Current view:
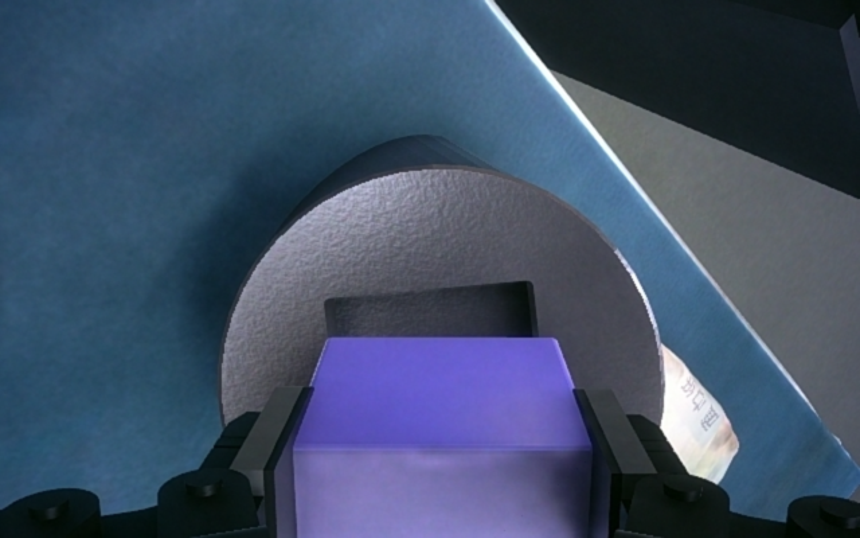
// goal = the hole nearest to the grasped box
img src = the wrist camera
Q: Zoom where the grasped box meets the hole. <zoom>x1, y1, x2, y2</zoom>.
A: <zoom>180, 58, 660, 538</zoom>
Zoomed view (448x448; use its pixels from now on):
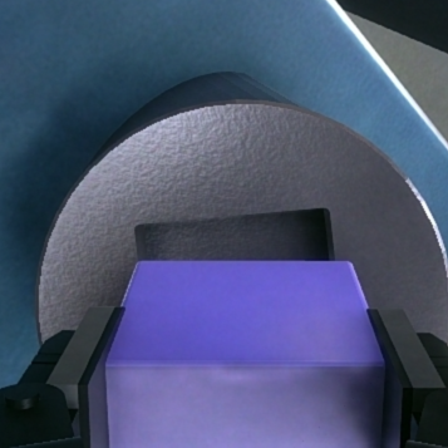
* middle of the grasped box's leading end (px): (247, 355)

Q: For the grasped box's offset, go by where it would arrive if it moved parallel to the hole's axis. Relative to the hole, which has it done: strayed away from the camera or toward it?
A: away

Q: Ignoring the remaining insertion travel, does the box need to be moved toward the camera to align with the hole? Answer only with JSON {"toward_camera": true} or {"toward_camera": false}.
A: {"toward_camera": true}
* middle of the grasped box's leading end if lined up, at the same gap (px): (242, 333)
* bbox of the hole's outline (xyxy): [133, 205, 349, 411]
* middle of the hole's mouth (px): (242, 310)

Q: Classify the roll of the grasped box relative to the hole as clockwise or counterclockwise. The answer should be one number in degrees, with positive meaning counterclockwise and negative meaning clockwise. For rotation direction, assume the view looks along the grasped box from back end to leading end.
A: -5

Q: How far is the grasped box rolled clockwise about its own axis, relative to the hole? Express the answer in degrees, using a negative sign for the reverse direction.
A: 5
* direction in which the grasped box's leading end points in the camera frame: [0.01, -0.28, 0.96]

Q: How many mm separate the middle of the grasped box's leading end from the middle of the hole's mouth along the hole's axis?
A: Unclear from nearly end-on: roughly 16 to 38 mm. A look from the side would settle it.
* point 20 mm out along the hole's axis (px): (242, 331)
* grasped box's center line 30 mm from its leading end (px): (247, 425)

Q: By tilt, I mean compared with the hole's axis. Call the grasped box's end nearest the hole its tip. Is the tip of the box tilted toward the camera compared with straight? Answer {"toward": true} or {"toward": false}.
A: {"toward": true}

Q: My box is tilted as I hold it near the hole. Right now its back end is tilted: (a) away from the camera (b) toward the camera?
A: a
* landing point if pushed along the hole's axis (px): (247, 330)
